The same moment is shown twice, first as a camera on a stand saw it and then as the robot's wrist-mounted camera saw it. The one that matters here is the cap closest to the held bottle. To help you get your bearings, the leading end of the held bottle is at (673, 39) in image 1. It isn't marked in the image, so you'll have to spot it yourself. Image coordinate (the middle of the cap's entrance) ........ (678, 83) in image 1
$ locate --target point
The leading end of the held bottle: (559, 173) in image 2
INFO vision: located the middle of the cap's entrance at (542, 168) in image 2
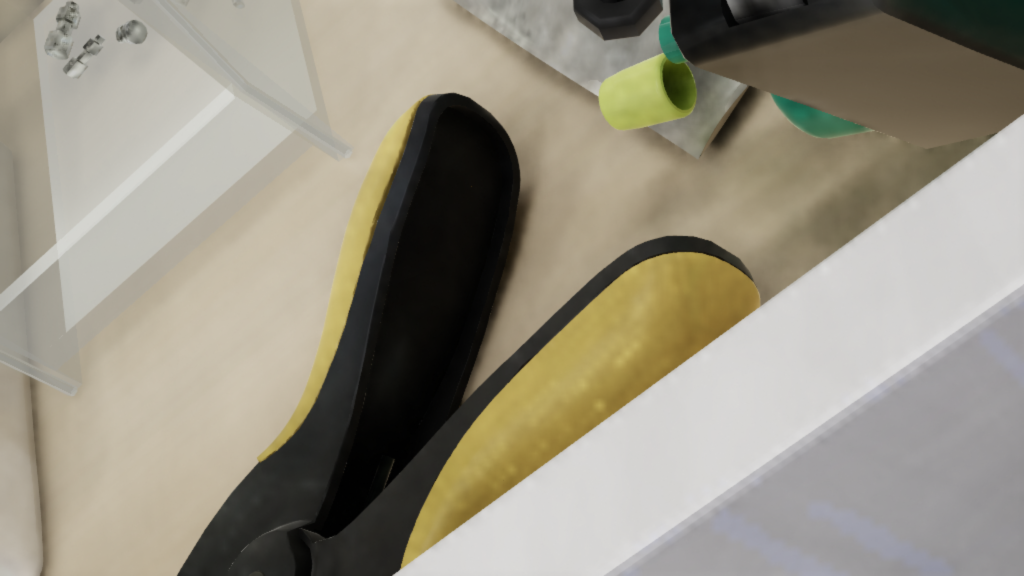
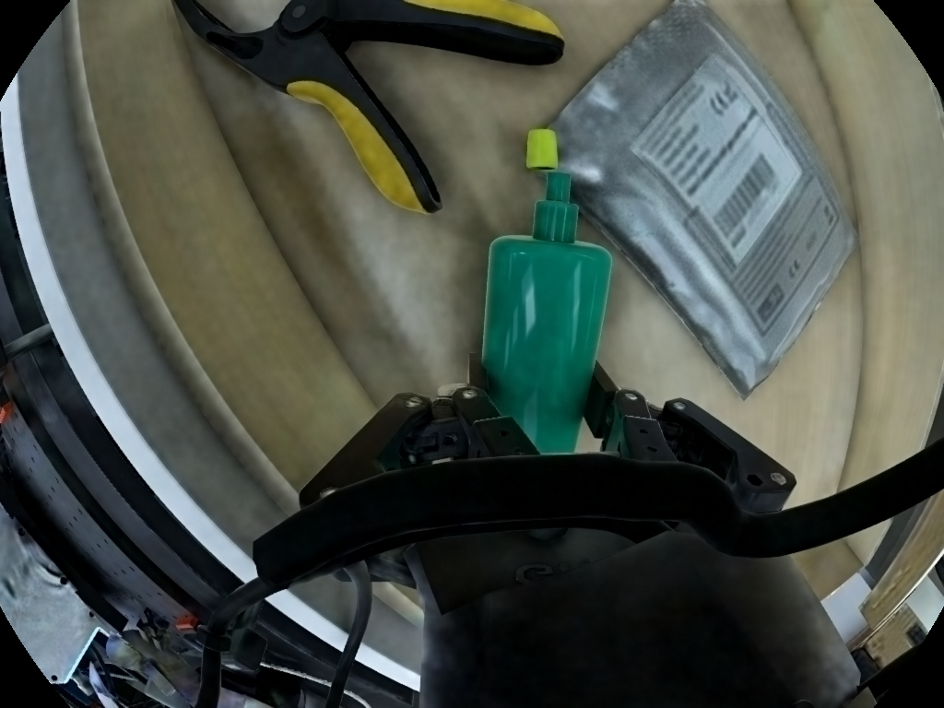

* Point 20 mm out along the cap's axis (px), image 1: (773, 53)
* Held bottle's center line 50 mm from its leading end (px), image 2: (547, 303)
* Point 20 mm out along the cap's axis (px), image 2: (541, 219)
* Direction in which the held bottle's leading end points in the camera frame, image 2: [0.05, -0.91, -0.40]
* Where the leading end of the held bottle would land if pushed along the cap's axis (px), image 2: (559, 167)
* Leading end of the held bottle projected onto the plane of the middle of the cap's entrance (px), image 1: (662, 43)

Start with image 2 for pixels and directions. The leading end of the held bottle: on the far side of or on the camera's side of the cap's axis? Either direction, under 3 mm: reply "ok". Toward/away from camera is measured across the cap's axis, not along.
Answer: Camera's side

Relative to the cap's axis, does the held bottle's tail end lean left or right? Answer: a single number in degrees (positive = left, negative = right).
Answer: 3.7

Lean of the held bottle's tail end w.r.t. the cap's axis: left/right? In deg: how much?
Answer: Left, 3.7 degrees

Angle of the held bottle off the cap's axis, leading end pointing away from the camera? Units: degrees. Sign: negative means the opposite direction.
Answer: -0.2

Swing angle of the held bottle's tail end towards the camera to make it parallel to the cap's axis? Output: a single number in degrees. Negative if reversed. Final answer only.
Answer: 0.2

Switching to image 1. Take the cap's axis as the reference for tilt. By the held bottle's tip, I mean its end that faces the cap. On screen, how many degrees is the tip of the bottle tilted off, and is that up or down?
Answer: 3.3°, up

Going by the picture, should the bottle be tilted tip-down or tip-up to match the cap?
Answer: tip-down
